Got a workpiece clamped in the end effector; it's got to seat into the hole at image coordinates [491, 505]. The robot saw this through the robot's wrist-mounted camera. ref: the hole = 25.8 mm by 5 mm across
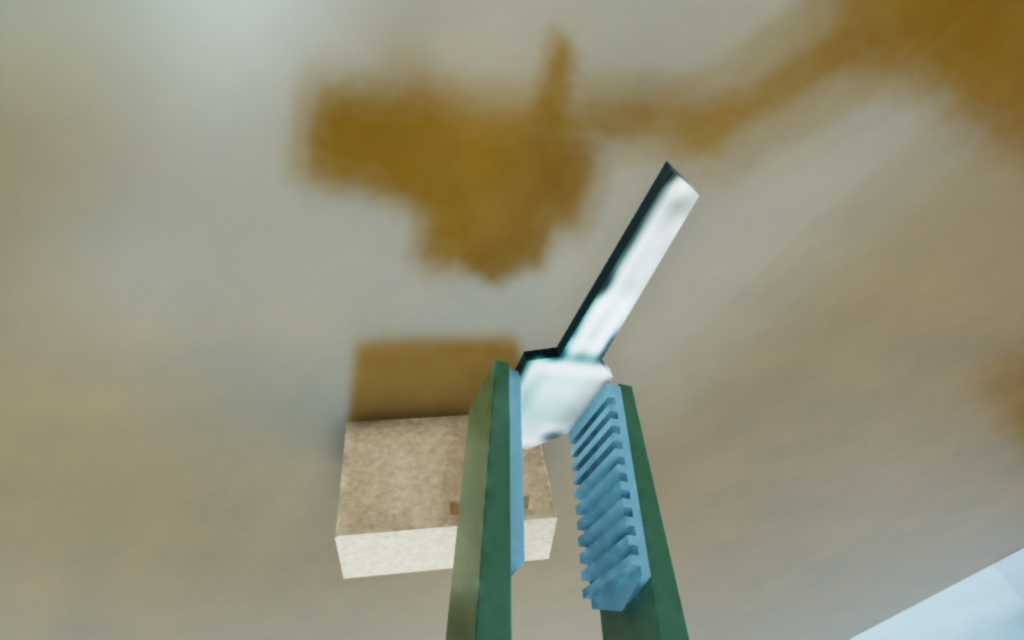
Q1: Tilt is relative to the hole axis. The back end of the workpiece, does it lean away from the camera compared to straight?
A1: No
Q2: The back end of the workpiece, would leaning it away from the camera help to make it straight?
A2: Yes
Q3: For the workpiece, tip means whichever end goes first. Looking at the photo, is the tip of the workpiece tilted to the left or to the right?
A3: To the left.
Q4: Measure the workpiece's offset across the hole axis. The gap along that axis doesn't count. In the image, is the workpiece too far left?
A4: No
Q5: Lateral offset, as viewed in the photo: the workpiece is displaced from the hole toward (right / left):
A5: Right
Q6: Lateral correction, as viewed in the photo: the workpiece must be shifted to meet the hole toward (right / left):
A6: Left
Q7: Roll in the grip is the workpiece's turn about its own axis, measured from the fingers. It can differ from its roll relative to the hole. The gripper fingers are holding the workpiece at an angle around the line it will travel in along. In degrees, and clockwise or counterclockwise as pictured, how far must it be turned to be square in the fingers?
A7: 8 degrees, clockwise
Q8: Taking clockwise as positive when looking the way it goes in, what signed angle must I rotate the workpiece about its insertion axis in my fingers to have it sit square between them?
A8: 8°
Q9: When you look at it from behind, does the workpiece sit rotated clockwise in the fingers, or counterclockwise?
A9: counterclockwise
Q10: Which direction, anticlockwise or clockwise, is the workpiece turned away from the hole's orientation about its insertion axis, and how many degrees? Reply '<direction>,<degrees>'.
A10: anticlockwise,3
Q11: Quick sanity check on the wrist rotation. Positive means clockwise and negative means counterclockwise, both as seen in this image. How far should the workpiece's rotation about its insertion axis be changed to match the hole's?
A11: 3°
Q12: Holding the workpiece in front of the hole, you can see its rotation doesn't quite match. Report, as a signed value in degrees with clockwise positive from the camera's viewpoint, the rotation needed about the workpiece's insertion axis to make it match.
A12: +3 degrees
